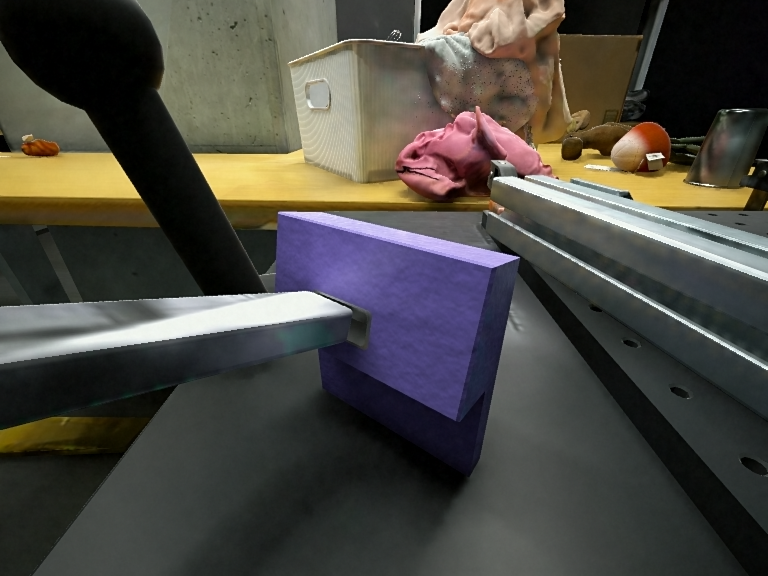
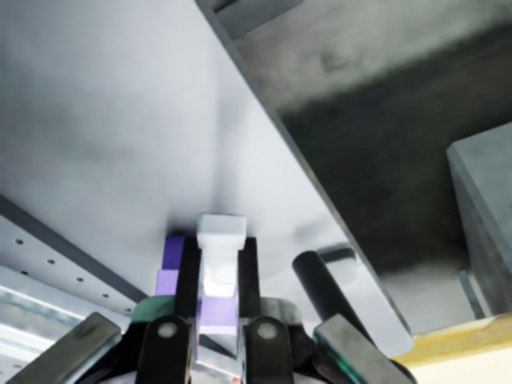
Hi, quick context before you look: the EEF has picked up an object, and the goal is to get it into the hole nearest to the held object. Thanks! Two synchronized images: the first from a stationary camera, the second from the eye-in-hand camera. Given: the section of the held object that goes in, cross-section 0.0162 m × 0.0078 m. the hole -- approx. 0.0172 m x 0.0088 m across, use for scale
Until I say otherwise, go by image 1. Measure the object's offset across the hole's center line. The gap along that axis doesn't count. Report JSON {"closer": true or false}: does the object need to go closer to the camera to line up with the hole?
{"closer": true}
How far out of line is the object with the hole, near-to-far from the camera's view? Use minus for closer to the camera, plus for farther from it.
+1.7 mm
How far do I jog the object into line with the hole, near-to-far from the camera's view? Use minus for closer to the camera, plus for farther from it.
-1.7 mm
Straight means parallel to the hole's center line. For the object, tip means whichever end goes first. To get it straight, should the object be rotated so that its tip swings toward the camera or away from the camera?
Toward the camera
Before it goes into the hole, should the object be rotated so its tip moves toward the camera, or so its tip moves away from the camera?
It should be rotated so its tip moves toward the camera.
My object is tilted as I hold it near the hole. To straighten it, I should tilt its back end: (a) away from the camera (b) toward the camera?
a
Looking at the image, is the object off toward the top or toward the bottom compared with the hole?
It's off toward the top of the image.
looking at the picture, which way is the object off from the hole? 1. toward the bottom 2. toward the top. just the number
2
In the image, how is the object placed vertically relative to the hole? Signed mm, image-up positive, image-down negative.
+1.7 mm
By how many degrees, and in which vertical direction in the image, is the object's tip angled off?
7° down
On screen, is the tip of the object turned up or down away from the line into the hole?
down
